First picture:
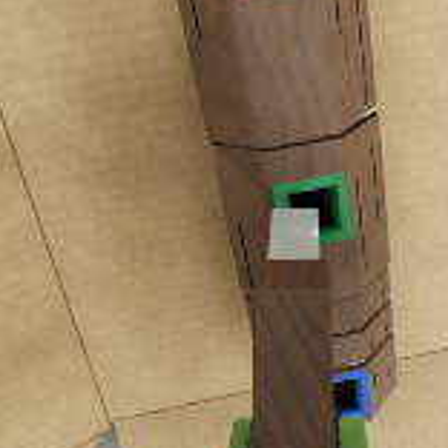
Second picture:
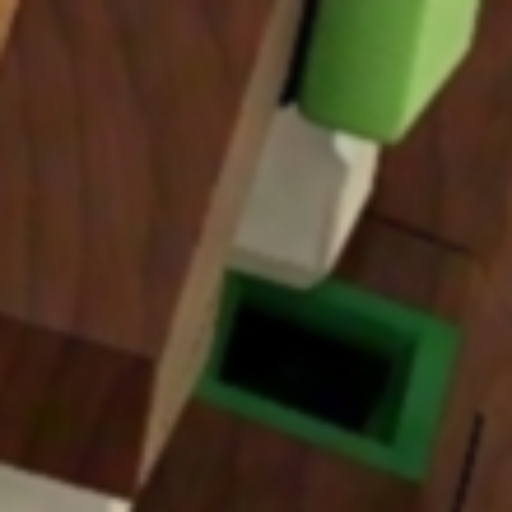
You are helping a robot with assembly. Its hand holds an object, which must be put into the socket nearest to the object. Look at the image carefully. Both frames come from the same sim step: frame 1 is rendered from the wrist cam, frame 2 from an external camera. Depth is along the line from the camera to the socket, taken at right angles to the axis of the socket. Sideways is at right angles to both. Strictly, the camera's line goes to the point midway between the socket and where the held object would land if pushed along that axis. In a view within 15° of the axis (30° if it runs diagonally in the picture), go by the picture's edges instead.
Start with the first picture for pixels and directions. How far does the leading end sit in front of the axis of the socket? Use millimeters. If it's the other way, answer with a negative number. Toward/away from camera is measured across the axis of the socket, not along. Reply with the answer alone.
3
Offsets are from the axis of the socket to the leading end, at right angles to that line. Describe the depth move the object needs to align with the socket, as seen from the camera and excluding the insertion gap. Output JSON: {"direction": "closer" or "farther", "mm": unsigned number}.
{"direction": "farther", "mm": 3}
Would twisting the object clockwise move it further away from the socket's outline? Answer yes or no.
Yes
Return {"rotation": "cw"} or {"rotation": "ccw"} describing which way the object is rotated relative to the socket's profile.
{"rotation": "cw"}
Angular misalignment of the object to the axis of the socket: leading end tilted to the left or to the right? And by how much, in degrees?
Right, 10.4°
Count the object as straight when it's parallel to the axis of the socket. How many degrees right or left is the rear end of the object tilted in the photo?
10.4° left.
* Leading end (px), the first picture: x=295, y=222
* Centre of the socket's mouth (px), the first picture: x=313, y=212
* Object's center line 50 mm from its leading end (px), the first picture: x=293, y=335
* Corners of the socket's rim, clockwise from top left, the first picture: x=285, y=195, x=335, y=185, x=340, y=229, x=292, y=239
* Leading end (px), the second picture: x=267, y=245
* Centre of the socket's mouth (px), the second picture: x=312, y=356
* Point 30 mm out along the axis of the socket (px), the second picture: x=447, y=48
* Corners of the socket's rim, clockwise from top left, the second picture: x=240, y=272, x=412, y=339, x=385, y=441, x=210, y=373
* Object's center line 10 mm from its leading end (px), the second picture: x=287, y=138
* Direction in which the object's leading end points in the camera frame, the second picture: [-0.18, 0.76, 0.62]
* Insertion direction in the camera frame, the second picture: [-0.35, 0.73, 0.59]
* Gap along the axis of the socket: 7 mm
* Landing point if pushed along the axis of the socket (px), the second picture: x=237, y=315
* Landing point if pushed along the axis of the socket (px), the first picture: x=291, y=212
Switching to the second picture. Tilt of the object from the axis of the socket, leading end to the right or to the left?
Right
